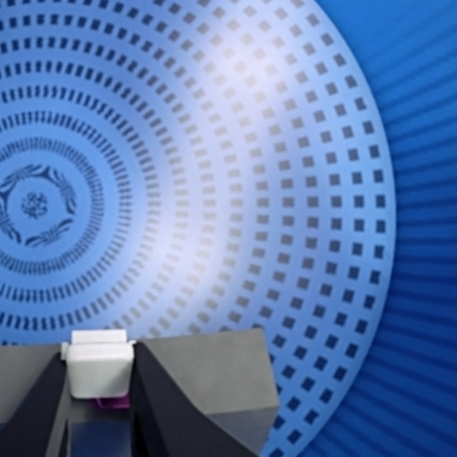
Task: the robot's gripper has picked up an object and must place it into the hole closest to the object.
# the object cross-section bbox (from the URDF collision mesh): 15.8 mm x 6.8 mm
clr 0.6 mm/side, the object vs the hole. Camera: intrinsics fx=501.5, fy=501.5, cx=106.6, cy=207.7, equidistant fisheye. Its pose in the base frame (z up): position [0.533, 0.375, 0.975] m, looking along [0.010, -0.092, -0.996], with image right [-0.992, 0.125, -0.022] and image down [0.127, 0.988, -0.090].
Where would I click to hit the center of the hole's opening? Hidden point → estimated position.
(129, 392)
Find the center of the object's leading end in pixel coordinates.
(99, 385)
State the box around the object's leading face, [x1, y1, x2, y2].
[71, 372, 126, 399]
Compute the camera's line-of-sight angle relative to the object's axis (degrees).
21 deg
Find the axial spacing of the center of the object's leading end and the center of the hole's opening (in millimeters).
4.9 mm
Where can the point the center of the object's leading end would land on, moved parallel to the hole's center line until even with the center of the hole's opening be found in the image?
(101, 395)
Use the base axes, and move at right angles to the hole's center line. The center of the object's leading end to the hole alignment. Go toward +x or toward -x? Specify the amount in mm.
-x, 6.9 mm
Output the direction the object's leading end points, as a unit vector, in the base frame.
[0.11, 0.58, -0.81]
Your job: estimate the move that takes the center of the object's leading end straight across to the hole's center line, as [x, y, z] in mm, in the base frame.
[-6.9, 0.2, 0.2]
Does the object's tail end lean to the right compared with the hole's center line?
yes
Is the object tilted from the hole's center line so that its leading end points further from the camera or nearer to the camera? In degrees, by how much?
further, 9 deg
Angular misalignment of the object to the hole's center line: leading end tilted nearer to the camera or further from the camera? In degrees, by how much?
further, 9 deg
